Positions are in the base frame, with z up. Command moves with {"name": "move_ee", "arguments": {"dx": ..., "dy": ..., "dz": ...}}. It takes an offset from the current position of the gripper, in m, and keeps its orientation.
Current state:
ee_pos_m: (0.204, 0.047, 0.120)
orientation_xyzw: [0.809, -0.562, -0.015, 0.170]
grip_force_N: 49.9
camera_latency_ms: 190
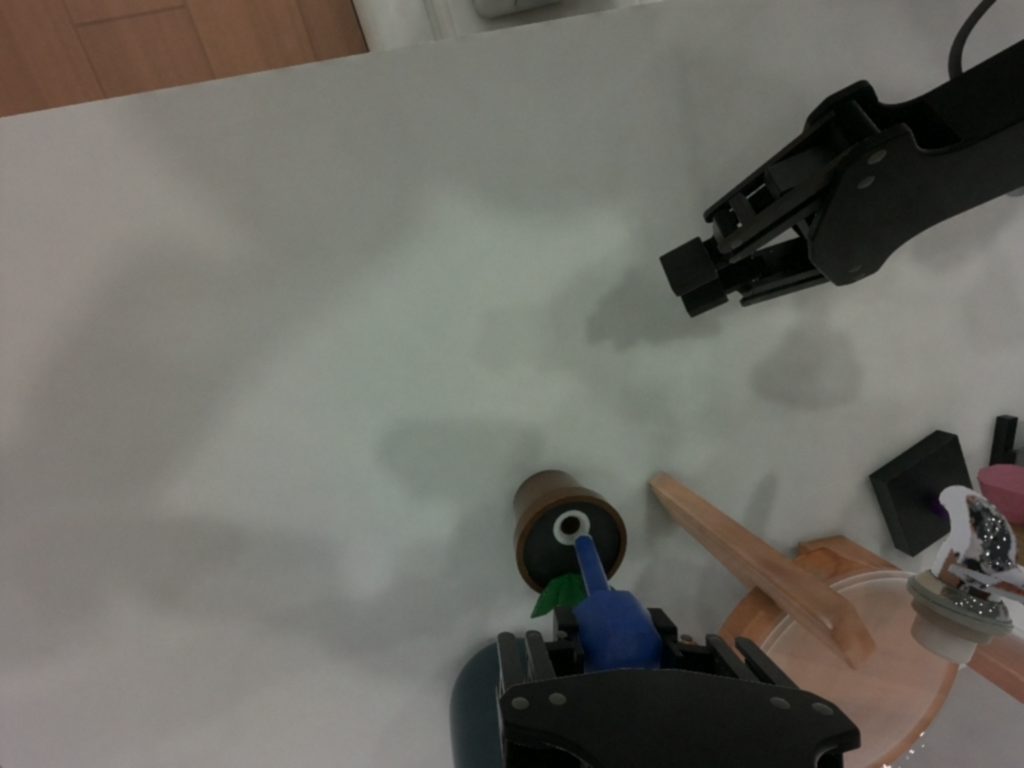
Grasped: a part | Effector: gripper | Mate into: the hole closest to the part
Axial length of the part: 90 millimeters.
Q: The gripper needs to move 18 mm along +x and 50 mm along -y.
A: {"name": "move_ee", "arguments": {"dx": 0.018, "dy": -0.050, "dz": 0.000}}

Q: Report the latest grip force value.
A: 49.9 N
